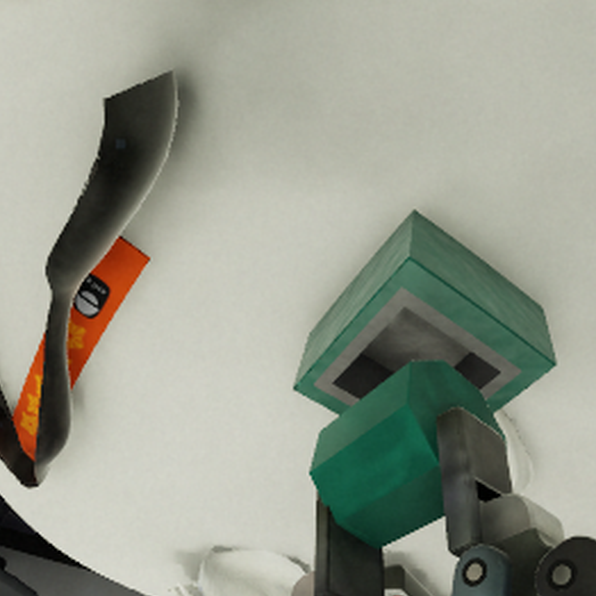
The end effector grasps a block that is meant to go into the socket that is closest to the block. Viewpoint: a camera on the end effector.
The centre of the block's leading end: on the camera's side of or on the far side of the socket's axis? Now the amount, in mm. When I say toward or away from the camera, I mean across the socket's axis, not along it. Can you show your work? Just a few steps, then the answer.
Leading end at (414, 408), socket at (415, 377)
Gap along the axis ≈ 14.5 mm
Pushed straight in, it lands at (416, 377)
Its miss has a component of 0.9 px towards the camera
Scale that way ≈ 2.26 px/mm
Offset = 0.9 / 2.26 = 0.4 mm
=> 0.4 mm to the camera's side
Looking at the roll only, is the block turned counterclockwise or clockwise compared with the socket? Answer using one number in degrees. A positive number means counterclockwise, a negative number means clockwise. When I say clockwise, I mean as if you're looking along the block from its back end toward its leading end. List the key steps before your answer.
Across its leading end, its midline runs from (391, 391) to (435, 424)
Matched to the socket, that would run from (389, 393) to (438, 423)
So it's rolled about 6° clockwise
=> -6
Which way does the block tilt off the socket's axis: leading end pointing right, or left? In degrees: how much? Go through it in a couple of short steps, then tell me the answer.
Leading end at (414, 408)
30 mm back along its center line: (407, 484)
If it were straight, that would be at (409, 487)
The difference has a component of 2.2 px left
At about 3.7 px/mm, that's 2.2 / 3.7 = 0.6 mm
Its back end leans asin(0.6 / 30) = 1° that way, so its leading end points right
=> 1° right
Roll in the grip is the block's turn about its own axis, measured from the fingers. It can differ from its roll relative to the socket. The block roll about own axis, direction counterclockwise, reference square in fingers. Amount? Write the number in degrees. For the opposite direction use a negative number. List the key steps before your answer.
Across its leading end, its midline runs from (391, 391) to (435, 424)
Square in the fingers, that would run from (393, 389) to (433, 426)
So it's rolled about 5° counterclockwise
=> 5
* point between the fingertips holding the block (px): (406, 455)
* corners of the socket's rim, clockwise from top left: (404, 306), (501, 372), (423, 435), (331, 383)
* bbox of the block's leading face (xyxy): [349, 355, 483, 452]
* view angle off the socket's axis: 42°
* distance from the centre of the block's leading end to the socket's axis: 0.5 mm
